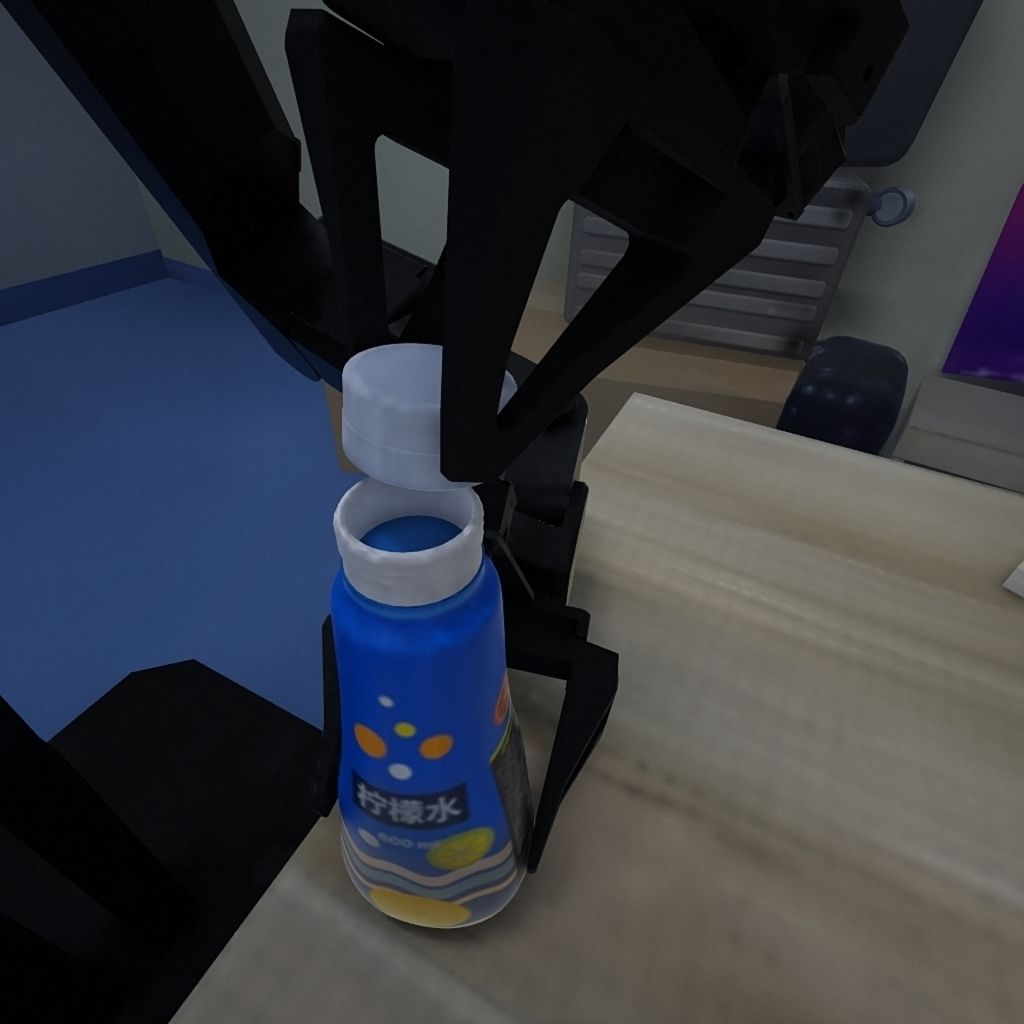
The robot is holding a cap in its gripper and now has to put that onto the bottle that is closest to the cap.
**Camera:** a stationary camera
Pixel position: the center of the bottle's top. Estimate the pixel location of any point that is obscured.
[409, 508]

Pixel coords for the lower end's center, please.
[427, 447]

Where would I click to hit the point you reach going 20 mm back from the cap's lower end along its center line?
[432, 372]

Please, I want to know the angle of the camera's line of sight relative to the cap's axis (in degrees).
61.1 degrees

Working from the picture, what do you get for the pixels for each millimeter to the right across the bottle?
4.3

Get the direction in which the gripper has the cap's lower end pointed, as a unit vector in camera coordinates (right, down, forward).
[-0.15, 0.82, 0.56]

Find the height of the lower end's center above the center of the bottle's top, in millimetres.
6 mm

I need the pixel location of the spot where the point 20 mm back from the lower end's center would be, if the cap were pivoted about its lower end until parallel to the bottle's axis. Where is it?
[422, 374]

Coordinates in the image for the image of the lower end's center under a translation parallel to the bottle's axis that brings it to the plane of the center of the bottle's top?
[428, 467]

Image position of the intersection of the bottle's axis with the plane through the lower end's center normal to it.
[407, 487]

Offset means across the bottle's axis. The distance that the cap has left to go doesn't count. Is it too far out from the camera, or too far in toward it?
Too far out from the camera, 16 mm.

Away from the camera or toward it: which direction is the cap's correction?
Toward the camera.

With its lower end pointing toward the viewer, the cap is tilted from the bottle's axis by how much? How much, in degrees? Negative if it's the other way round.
+4.2

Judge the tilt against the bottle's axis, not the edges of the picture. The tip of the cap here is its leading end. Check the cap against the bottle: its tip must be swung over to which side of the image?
Right

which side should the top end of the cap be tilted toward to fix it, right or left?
left
